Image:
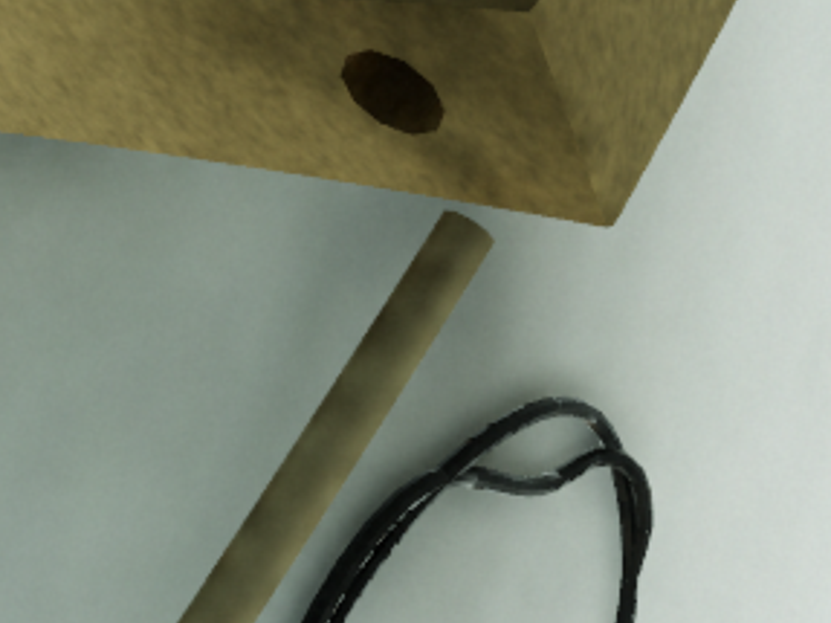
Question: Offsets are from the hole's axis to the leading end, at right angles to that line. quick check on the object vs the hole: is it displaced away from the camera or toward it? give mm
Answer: away from the camera, 3 mm
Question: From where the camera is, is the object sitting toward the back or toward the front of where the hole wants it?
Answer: back
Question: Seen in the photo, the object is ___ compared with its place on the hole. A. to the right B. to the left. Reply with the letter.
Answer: A
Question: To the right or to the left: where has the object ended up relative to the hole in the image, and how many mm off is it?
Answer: To the right, 10 mm
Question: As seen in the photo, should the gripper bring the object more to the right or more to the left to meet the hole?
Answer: It should bring it more to the left.
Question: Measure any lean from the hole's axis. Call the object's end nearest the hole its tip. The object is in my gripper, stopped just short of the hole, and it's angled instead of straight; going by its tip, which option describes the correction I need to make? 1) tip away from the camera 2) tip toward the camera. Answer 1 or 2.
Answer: 1
